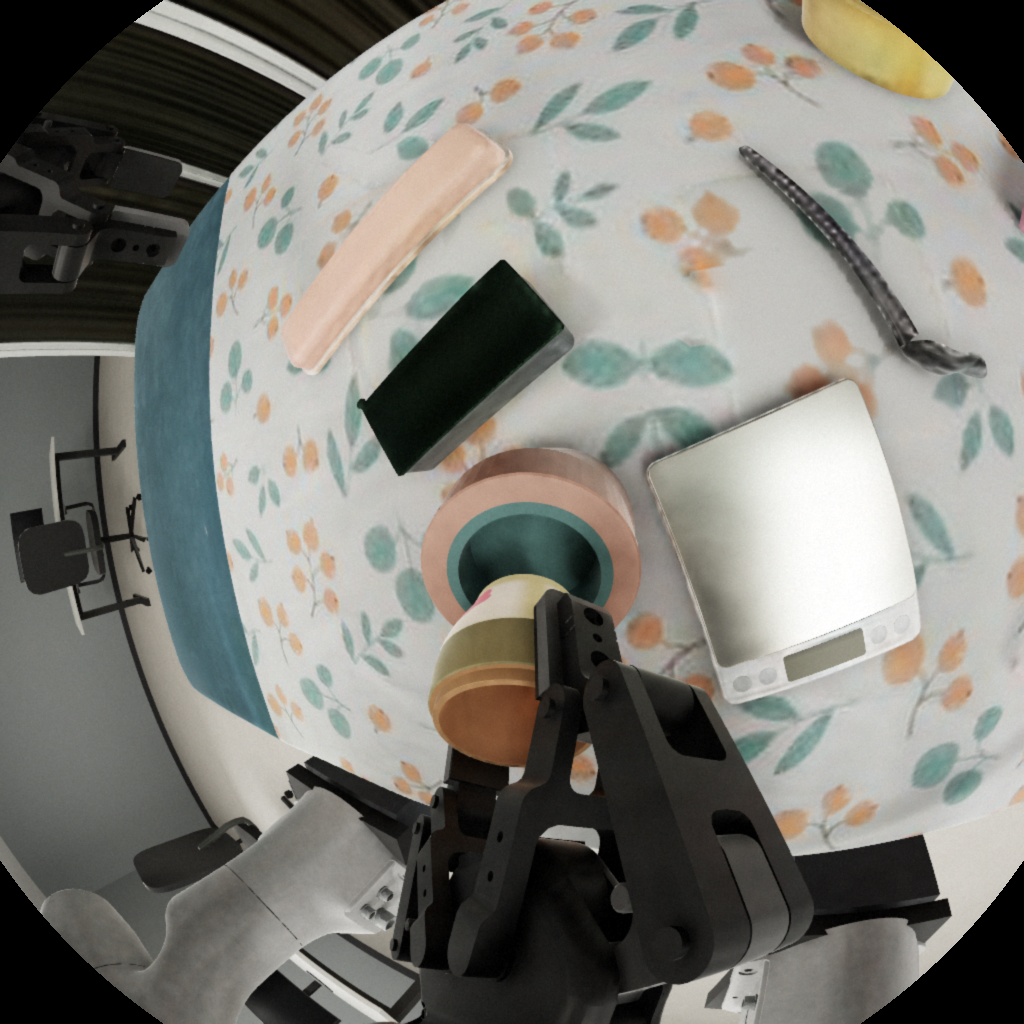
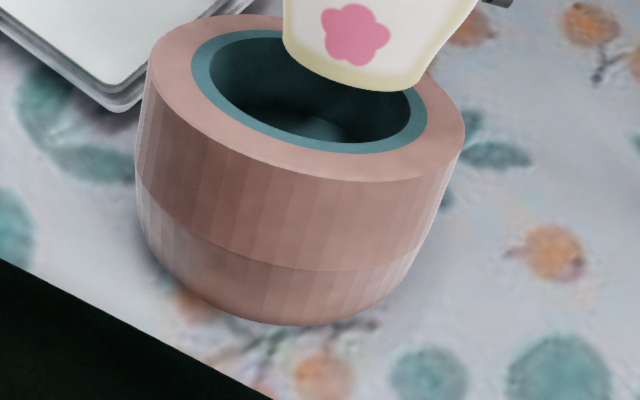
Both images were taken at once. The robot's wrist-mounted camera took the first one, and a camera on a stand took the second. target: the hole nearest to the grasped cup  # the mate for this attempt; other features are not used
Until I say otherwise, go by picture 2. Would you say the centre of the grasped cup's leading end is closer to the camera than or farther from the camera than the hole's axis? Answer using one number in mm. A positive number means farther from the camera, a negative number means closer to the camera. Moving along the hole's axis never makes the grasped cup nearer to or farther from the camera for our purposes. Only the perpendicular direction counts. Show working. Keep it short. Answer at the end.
Picture 2: leading end at (351, 58), hole at (311, 86)
Picture 1: leading end at (526, 612), hole at (528, 578)
Let g be the gap along the axis, d the offset away from picture 2's camera, and s the offset to the right in picture 2
s ≈ 8.7 mm
In picture 2 it looks 10.5 mm out along the axis: 0.9 g + 0.44 d - 0.01 s = 10.5
In picture 1 it looks 0.9 mm across the axis (right is positive): 0.87 d - 0.5 s = 0.9
Solving: g = 8.8 mm, d = 6.0 mm
So: 6.0
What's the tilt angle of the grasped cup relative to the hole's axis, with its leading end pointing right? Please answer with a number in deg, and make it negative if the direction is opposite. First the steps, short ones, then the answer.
Leading end at (351, 58)
10 mm back along its center line: (361, 25)
If it were straight, that would be at (360, 25)
The difference has a component of 0.5 px right
At about 3.62 px/mm, that's 0.5 / 3.62 = 0.1 mm
Its tail end leans asin(0.1 / 10) = 1° that way, so its leading end points left
So: -1
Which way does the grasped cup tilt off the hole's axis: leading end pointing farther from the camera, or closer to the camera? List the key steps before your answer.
If it were straight, the grasped cup would be seen about 66° from end-on
It's seen about 69° from end-on
Its tail end leans 69 - 66 = 3° farther from the camera, so its leading end points closer to the camera
So: Closer
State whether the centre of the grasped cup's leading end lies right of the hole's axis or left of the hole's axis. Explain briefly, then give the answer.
Leading end at (351, 58), hole at (311, 86)
Gap along the axis ≈ 8.9 mm
Pushed straight in, it lands at (343, 85)
Its miss has a component of 30.4 px right
Scale that way ≈ 3.52 px/mm
Offset = 30.4 / 3.52 = 8.6 mm
So: Right
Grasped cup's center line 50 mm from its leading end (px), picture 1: (516, 715)
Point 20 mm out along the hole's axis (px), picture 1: (524, 609)
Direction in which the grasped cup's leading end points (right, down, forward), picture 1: [0.09, -0.48, 0.88]
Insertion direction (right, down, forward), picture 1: [0.12, -0.44, 0.89]
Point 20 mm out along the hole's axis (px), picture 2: (328, 21)
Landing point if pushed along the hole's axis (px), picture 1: (528, 599)
